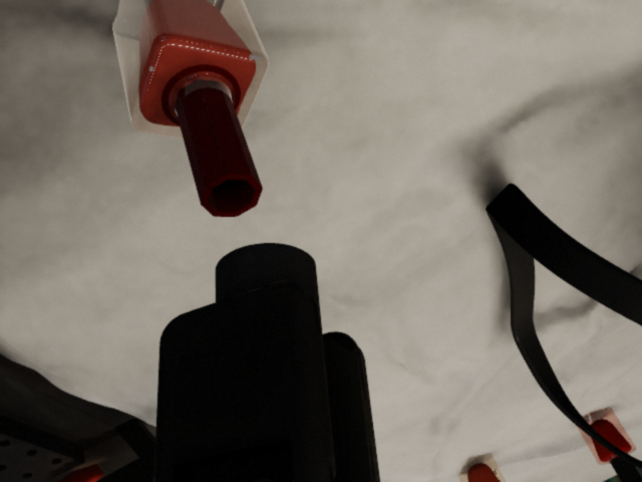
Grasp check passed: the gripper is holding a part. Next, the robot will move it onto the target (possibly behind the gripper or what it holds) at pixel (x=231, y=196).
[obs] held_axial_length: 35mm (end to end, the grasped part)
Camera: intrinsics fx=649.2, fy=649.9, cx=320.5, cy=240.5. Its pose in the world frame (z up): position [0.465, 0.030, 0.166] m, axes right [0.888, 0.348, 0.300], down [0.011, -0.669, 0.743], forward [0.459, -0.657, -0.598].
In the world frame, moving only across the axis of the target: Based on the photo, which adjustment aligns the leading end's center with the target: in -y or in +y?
-y
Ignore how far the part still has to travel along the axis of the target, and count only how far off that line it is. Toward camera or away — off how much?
8 mm toward the camera.
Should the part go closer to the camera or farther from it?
Farther
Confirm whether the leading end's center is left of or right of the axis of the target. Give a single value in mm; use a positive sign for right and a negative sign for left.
2
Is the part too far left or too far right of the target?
right
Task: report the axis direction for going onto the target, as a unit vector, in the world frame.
[0.00, 0.00, -1.00]
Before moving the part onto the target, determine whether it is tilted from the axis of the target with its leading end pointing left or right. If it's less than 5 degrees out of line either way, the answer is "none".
right
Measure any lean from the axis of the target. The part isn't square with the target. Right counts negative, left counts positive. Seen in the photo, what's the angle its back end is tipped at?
12.9°
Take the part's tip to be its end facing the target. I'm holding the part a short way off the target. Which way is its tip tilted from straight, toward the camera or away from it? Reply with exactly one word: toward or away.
toward
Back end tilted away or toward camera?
away
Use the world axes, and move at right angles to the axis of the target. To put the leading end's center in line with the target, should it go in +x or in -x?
+x
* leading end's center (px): (265, 268)
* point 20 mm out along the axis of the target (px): (255, 273)
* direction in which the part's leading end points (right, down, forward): [-0.09, -0.85, 0.53]
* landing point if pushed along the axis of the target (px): (232, 165)
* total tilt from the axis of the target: 14.1 degrees
